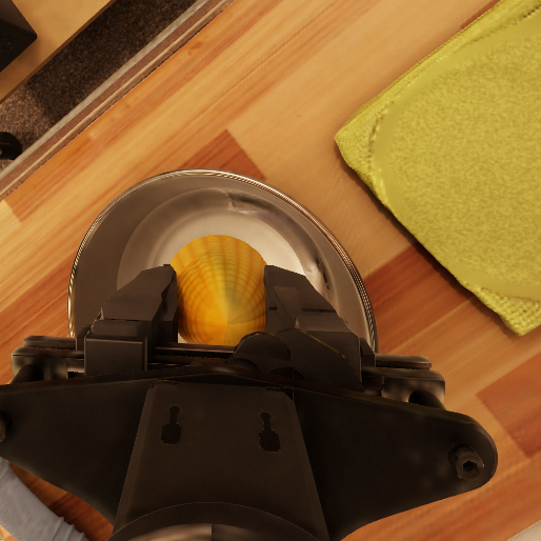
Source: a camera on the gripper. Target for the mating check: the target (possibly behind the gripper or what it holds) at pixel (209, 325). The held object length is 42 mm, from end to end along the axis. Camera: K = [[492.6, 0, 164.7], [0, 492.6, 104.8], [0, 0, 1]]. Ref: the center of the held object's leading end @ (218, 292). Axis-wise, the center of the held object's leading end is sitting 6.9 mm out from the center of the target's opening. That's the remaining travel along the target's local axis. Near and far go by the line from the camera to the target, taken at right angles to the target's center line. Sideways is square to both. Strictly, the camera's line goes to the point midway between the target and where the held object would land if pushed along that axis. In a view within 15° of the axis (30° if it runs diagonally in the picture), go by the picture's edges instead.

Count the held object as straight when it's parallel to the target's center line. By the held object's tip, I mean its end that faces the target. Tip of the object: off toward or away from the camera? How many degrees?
Away, 9°

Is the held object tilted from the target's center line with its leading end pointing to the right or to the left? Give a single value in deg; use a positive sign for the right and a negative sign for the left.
-8

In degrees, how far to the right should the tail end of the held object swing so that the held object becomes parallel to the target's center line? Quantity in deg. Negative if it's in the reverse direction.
-8

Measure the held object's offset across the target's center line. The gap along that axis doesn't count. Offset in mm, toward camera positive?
15.1 mm

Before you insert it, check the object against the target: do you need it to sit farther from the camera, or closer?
Farther
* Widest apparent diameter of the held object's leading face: 118 px
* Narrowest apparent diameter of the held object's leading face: 112 px
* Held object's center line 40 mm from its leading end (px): (225, 322)
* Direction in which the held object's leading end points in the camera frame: [0.06, 0.16, 0.99]
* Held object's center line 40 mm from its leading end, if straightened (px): (197, 333)
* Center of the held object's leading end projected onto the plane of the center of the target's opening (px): (221, 287)
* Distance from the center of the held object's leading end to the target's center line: 15.3 mm
